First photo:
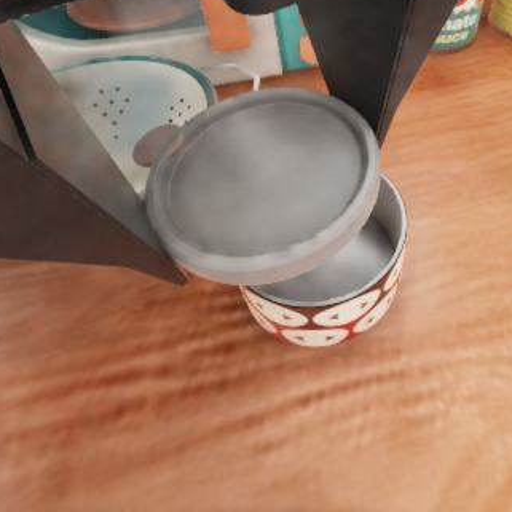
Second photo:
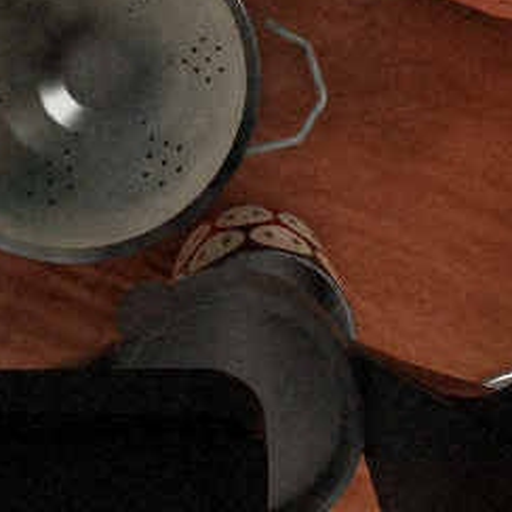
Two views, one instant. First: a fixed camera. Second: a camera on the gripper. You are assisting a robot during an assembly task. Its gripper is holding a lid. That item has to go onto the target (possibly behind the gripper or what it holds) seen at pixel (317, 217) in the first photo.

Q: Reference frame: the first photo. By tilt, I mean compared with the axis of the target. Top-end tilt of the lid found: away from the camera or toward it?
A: The top end is tilted 2° toward the camera.

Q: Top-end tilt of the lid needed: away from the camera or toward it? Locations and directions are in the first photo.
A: The top end needs tilting 2° away from the camera.

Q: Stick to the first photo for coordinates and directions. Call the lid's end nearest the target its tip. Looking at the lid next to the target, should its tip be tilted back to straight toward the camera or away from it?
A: Its tip should be tilted back toward the camera.

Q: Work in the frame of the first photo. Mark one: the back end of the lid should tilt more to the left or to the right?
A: right

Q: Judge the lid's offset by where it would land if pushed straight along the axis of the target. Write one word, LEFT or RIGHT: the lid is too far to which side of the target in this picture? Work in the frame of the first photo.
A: LEFT

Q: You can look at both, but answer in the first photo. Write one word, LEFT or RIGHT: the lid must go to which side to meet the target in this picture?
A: RIGHT
